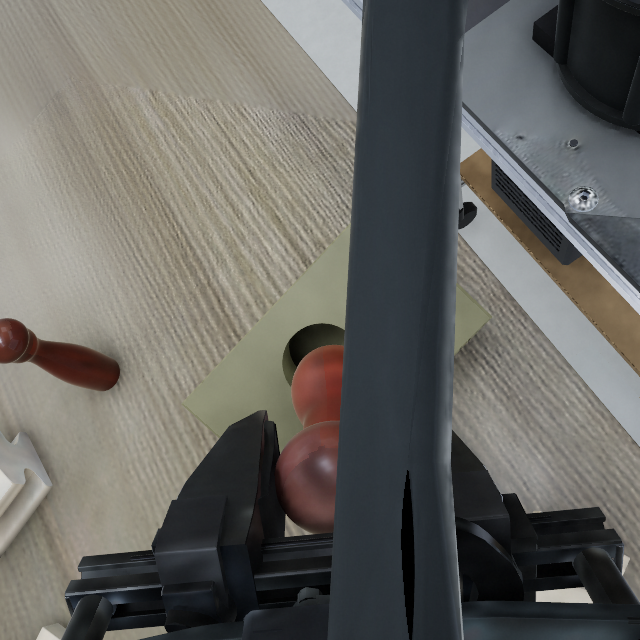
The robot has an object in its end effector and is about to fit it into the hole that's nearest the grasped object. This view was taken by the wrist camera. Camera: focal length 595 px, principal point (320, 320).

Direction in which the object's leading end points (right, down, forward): [0.01, -0.38, 0.92]
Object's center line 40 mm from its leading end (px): (335, 460)
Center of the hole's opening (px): (322, 363)
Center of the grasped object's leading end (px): (334, 379)
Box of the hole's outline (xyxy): [282, 323, 362, 402]
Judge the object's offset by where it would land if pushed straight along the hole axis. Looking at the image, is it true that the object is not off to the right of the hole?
No
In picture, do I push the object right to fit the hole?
No
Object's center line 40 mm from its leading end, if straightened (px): (335, 417)
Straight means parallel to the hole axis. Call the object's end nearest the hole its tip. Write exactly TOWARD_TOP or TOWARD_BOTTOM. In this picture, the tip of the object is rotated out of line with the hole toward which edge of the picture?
TOWARD_TOP
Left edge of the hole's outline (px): (282, 362)
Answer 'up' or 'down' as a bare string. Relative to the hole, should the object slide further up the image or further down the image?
up
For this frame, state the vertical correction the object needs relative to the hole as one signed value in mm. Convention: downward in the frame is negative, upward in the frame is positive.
+1.6 mm
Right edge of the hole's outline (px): (362, 363)
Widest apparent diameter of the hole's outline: 80 px
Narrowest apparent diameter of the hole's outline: 78 px
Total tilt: 16°
